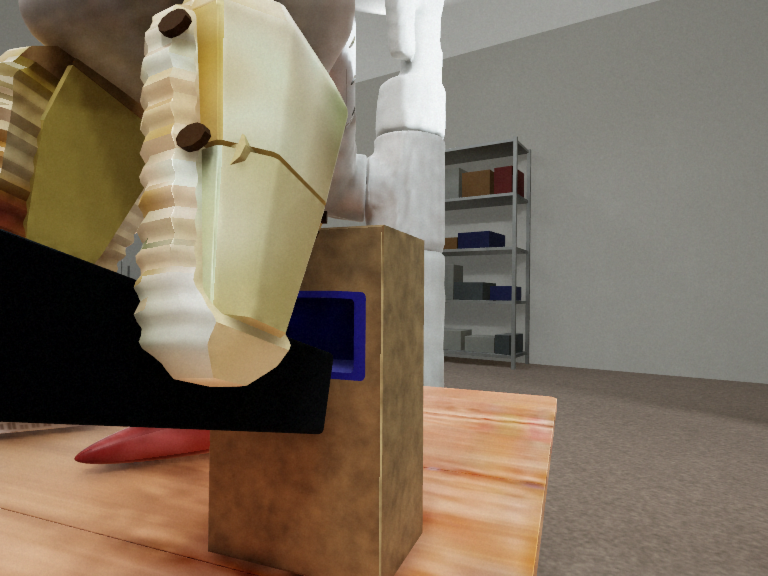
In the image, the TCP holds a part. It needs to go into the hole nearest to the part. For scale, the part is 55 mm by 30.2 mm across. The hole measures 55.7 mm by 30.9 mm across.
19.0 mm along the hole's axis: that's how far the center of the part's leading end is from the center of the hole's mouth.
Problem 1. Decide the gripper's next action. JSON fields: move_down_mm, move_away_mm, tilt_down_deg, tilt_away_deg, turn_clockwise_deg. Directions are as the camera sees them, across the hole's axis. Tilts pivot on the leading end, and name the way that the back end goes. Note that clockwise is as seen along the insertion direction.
{"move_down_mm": -19.7, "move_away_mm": -4.6, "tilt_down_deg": 15, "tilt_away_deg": 4, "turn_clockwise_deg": 0}
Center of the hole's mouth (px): x=295, y=333
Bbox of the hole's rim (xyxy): [241, 296, 354, 373]
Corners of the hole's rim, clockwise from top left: x=242, y=296, x=354, y=297, x=353, y=373, x=241, y=365
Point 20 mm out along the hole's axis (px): x=267, y=336
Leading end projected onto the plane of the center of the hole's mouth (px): x=294, y=380
